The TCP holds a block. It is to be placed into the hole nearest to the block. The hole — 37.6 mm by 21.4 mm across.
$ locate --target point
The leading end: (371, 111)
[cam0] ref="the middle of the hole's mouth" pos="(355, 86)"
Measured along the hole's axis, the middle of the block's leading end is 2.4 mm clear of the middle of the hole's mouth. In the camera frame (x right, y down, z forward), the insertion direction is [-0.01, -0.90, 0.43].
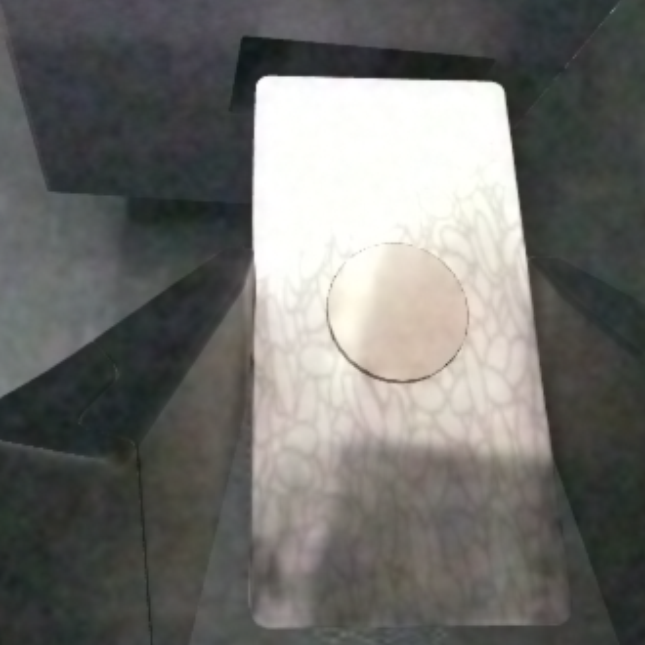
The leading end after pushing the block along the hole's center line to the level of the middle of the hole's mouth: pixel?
(370, 98)
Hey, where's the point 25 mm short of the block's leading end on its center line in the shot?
(379, 262)
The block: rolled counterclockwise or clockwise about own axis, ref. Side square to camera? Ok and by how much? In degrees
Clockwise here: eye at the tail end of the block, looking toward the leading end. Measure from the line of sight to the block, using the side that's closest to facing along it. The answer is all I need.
10° clockwise
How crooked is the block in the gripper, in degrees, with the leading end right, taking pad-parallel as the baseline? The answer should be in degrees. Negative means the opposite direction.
-2
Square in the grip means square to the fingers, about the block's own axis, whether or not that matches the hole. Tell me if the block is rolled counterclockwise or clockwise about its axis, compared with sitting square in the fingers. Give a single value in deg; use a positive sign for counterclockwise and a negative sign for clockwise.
-4
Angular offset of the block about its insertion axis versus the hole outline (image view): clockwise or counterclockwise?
counterclockwise
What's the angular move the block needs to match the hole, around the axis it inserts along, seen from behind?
5 degrees clockwise
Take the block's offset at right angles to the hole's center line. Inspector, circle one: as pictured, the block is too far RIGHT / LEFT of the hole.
Right
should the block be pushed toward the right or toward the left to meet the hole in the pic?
toward the left
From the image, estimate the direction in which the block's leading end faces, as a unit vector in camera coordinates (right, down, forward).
[-0.01, -0.91, 0.42]
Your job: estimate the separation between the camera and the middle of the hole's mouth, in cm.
12.5 cm
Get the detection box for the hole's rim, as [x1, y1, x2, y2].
[228, 35, 497, 129]
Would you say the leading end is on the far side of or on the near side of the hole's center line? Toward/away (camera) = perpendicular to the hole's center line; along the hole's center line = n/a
far side
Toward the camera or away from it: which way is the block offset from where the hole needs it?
Away
